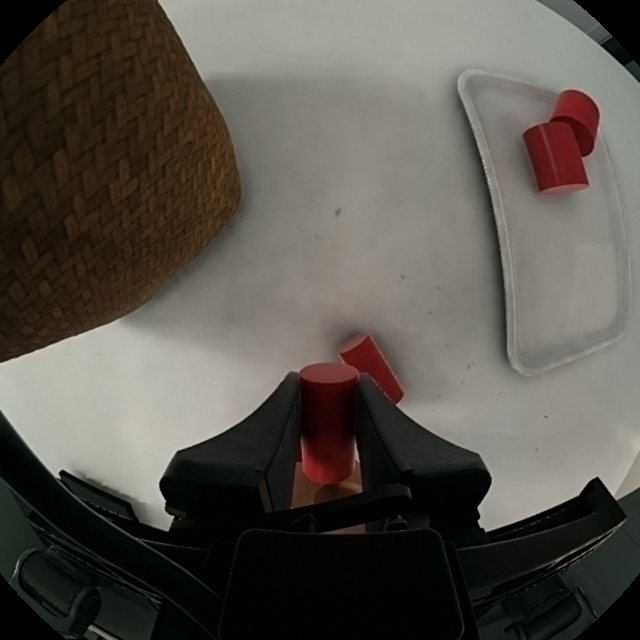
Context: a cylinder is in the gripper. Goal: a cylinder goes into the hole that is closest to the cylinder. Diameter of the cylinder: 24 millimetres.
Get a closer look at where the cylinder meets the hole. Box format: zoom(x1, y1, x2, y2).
zoom(230, 350, 440, 560)
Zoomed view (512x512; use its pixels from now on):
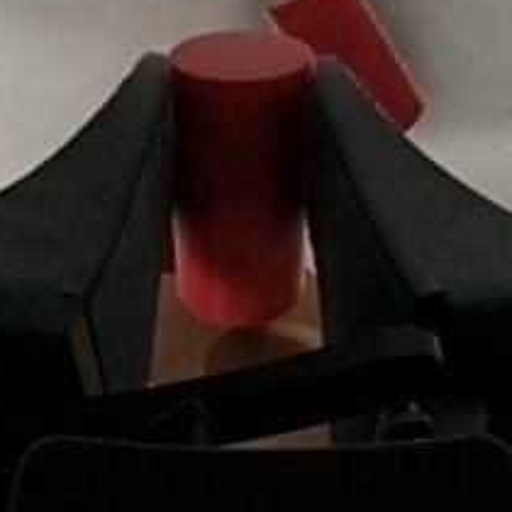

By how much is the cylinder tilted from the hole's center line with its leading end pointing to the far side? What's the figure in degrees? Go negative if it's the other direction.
1

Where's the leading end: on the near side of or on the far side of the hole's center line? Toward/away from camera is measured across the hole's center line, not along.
far side

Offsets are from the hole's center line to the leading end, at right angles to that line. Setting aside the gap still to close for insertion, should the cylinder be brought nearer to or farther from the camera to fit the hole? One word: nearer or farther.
nearer

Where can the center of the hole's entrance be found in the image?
[272, 363]

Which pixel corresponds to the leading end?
[240, 286]

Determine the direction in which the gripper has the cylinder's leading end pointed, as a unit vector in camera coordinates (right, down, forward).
[0.01, 0.98, 0.18]

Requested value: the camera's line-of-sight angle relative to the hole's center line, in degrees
44°

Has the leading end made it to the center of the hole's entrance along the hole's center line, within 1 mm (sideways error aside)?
no

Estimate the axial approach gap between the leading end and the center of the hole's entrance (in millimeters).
12.4 mm

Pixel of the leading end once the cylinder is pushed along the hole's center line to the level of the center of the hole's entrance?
[239, 330]

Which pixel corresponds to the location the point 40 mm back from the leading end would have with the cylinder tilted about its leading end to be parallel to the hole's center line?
[242, 101]
